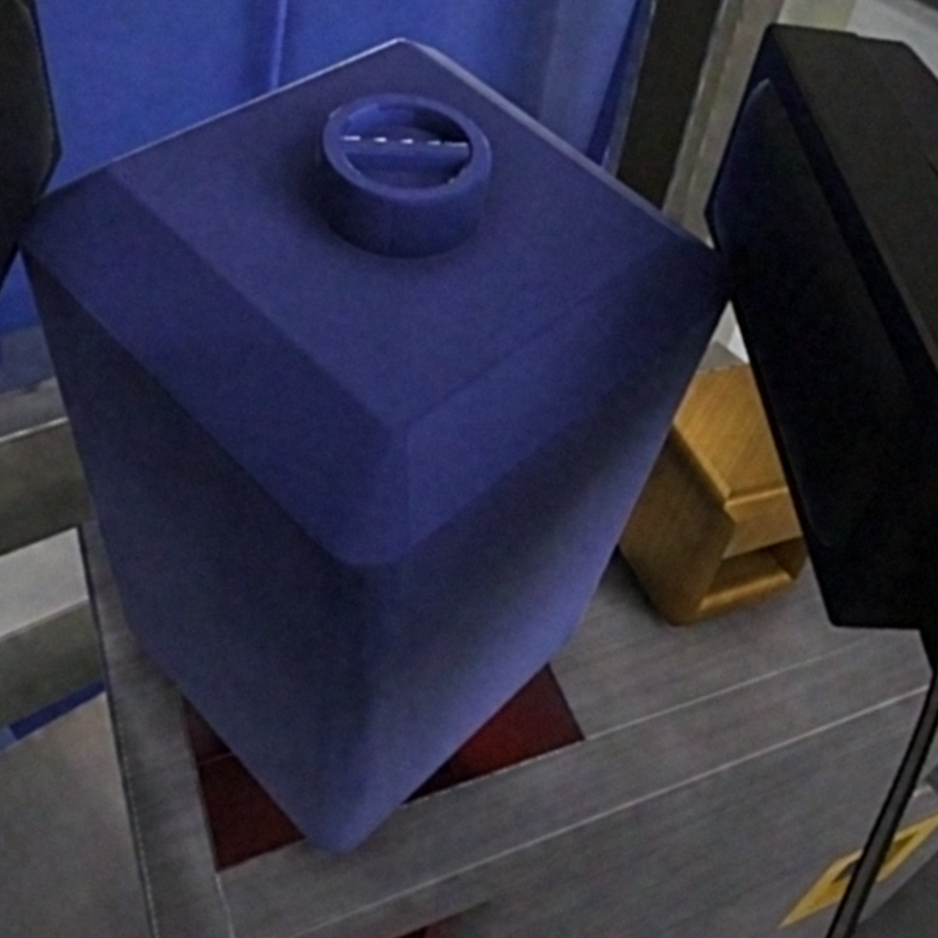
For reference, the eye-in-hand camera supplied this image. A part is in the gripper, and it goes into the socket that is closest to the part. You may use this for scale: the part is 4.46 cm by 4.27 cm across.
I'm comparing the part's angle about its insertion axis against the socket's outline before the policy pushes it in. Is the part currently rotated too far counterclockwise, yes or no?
Yes.
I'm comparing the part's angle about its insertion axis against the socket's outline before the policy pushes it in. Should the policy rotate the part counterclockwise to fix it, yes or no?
No.
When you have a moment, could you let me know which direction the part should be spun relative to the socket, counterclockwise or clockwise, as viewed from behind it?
Clockwise
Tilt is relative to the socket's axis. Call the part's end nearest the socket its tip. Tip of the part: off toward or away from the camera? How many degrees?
Away, 7°
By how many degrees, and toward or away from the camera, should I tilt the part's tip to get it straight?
7 degrees, toward the camera.
